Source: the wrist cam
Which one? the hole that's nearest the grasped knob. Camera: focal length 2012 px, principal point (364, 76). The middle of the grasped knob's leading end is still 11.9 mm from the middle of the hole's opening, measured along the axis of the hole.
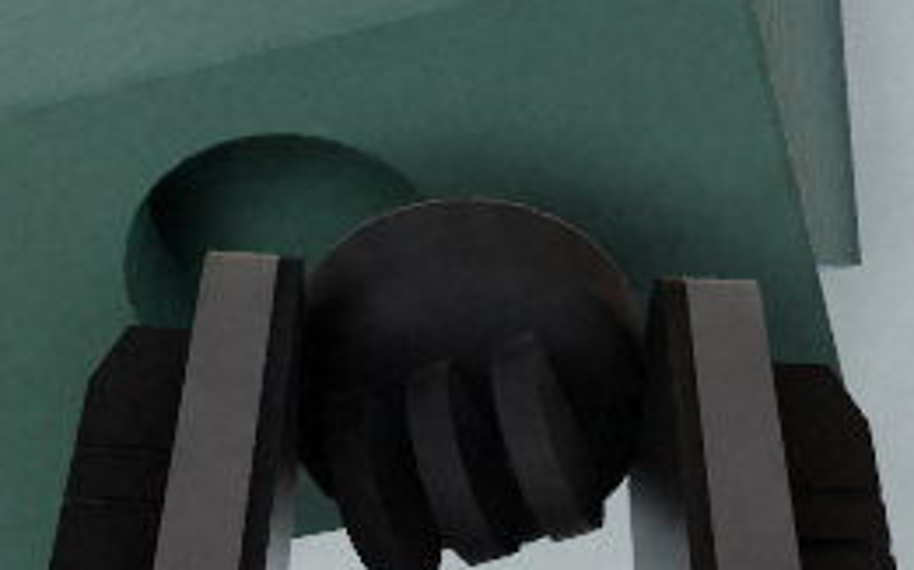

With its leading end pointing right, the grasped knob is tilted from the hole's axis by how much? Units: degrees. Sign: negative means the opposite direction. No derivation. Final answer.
-1
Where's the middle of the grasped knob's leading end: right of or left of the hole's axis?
right
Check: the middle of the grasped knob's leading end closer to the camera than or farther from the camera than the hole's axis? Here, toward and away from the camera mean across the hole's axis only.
closer
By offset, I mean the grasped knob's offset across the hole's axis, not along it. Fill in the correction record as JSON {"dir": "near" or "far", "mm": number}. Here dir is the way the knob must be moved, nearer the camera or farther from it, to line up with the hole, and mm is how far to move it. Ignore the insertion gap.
{"dir": "far", "mm": 4.1}
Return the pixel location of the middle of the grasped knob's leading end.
(466, 341)
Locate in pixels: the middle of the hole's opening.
(290, 277)
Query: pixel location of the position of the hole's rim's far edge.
(281, 410)
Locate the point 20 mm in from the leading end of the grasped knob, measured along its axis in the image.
(465, 522)
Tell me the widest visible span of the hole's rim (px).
336 px
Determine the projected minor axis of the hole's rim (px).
273 px
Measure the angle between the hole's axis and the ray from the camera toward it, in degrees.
36 degrees
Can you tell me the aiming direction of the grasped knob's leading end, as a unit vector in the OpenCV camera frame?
[0.05, -0.50, 0.87]
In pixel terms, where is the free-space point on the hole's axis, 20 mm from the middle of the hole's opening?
(265, 434)
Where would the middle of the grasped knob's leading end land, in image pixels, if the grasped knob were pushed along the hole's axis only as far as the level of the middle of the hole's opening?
(468, 252)
